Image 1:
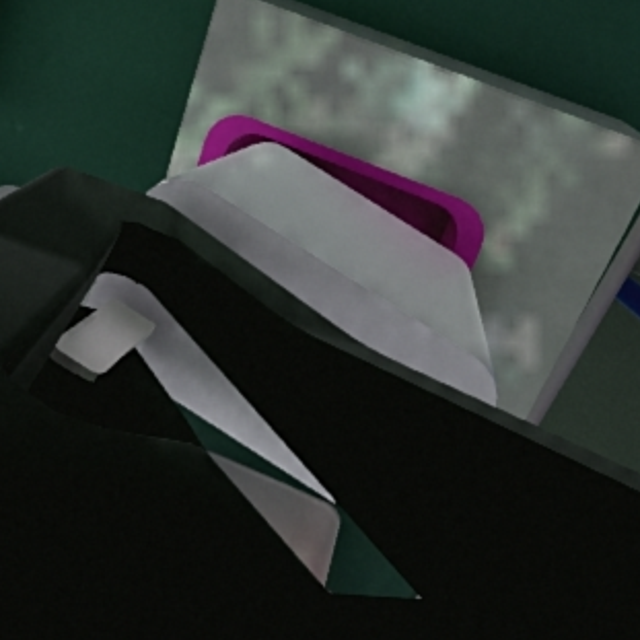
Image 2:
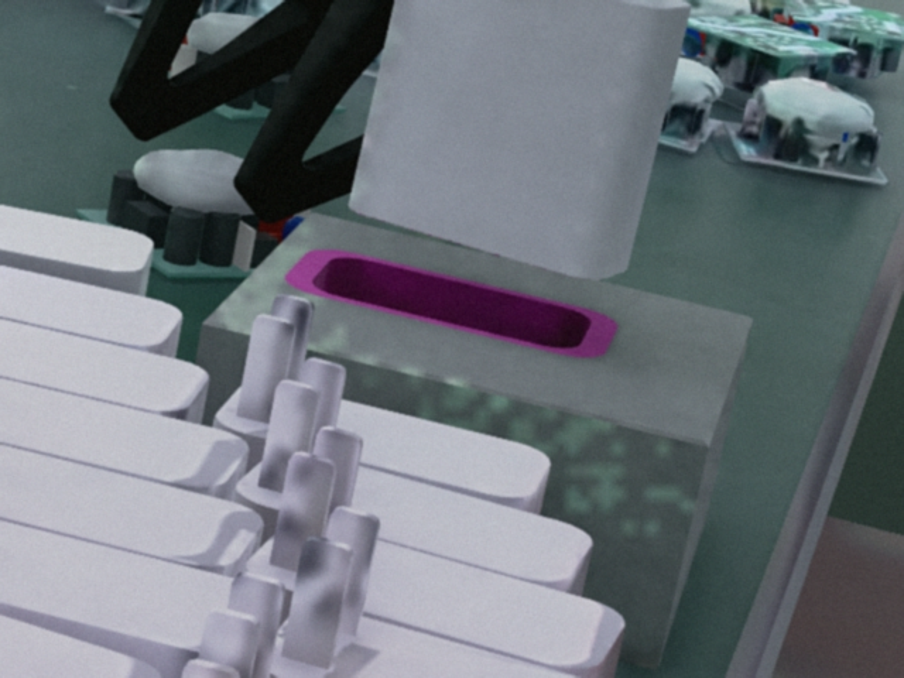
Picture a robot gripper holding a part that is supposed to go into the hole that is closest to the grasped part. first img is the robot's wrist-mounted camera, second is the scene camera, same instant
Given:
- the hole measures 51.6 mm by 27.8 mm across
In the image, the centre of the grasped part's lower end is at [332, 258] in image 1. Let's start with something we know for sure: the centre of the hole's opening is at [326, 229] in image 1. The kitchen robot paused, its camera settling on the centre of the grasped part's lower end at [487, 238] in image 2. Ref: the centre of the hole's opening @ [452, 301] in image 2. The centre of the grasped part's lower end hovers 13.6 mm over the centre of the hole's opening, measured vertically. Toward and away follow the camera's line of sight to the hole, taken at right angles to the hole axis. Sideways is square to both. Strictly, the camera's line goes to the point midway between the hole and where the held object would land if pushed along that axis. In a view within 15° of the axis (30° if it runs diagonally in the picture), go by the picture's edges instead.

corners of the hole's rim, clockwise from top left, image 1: [233, 124], [468, 215], [416, 332], [196, 241]
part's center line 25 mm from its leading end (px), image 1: [313, 296]
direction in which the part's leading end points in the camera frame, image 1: [0.16, -0.20, 0.97]
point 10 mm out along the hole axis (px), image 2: [463, 251]
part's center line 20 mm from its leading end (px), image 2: [512, 135]
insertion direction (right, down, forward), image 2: [-0.19, 0.94, 0.29]
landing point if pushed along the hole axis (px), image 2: [473, 307]
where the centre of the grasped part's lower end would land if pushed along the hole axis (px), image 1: [343, 238]
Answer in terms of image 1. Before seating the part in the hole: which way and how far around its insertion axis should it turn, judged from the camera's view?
counterclockwise 11°
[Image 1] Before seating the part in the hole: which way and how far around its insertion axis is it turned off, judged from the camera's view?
clockwise 11°
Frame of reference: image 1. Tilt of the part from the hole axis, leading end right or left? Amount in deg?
0 deg
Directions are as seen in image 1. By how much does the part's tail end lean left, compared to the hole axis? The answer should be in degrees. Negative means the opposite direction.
0
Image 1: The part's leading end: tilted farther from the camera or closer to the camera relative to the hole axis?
farther
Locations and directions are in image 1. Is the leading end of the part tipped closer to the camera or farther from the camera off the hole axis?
farther
